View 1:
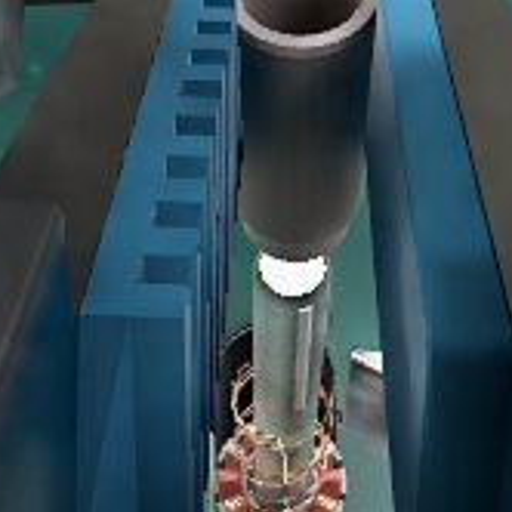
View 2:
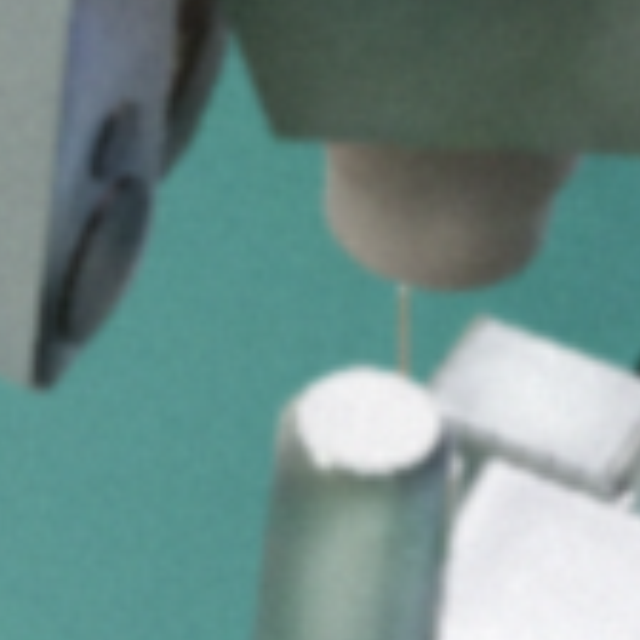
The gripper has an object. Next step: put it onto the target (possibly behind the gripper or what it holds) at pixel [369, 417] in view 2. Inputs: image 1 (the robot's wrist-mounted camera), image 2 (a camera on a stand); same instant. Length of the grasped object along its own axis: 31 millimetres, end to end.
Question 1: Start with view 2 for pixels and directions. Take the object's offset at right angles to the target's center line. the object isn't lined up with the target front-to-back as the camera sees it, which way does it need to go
back, away from the camera

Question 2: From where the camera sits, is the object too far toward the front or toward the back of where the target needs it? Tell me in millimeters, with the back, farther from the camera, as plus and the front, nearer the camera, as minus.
-1 mm

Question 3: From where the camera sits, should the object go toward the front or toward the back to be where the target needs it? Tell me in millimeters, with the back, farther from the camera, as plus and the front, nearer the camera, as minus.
+1 mm

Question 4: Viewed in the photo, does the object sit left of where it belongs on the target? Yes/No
No

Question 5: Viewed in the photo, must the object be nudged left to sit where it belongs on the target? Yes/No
Yes

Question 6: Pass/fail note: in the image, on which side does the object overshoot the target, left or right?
Right
